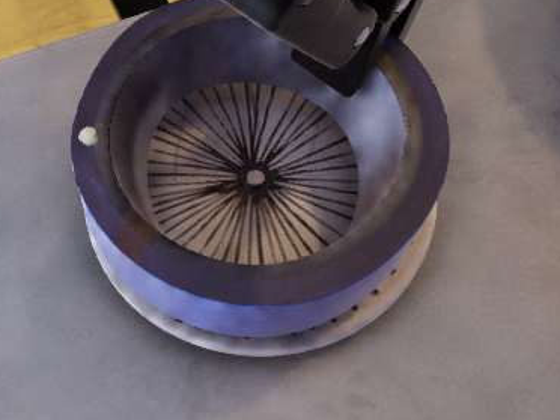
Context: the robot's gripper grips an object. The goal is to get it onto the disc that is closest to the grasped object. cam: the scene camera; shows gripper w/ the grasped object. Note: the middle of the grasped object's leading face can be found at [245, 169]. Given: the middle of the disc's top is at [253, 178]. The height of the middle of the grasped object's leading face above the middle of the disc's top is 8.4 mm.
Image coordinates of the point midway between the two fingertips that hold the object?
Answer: [344, 51]
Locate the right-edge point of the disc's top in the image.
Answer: [437, 179]
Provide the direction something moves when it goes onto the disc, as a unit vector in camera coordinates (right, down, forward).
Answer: [0.14, 0.48, 0.86]
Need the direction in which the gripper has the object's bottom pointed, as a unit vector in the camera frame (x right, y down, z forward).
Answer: [0.13, 0.45, 0.88]
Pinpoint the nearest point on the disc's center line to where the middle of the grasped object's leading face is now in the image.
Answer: [253, 163]
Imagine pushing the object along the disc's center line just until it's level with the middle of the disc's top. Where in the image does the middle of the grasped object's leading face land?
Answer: [245, 183]
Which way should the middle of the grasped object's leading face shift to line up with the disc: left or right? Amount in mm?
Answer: 2.4 mm right
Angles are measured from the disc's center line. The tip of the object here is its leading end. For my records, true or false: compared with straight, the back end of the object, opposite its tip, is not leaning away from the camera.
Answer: True
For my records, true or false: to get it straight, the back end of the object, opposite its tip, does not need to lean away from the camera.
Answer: False
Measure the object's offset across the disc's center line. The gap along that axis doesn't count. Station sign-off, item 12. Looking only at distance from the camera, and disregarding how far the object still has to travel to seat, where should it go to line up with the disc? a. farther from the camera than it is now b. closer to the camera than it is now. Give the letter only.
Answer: a
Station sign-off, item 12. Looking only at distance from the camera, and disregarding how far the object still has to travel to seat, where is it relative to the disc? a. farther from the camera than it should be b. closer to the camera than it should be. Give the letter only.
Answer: b
